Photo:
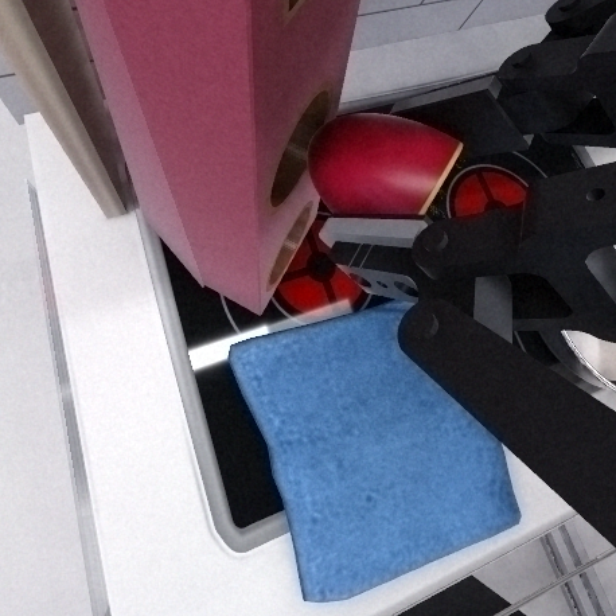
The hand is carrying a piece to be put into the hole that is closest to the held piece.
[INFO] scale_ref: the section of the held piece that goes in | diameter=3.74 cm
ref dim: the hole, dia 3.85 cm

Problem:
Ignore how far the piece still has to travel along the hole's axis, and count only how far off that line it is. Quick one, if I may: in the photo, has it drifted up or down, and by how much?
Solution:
Up, 5 mm
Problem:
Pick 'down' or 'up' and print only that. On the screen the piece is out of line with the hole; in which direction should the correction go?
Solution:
down
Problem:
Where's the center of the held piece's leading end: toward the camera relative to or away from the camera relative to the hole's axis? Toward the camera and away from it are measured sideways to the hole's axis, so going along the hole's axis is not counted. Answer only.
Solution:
Away
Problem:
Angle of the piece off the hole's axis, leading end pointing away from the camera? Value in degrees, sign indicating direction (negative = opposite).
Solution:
2
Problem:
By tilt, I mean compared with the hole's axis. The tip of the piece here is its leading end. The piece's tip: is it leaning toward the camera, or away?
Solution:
away
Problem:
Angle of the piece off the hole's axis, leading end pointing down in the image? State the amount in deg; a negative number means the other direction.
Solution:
-5
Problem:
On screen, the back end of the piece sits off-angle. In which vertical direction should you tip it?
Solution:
Up
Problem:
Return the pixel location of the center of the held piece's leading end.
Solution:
[312, 138]
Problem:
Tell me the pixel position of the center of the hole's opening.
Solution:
[301, 150]
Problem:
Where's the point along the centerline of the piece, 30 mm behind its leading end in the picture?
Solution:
[398, 185]
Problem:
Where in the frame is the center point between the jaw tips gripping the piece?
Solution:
[388, 185]
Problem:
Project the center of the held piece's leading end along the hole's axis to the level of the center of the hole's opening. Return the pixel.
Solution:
[310, 137]
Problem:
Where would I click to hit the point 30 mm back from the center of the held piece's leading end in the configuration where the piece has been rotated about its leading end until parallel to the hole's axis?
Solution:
[402, 177]
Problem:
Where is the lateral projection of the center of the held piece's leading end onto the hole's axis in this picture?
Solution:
[302, 151]
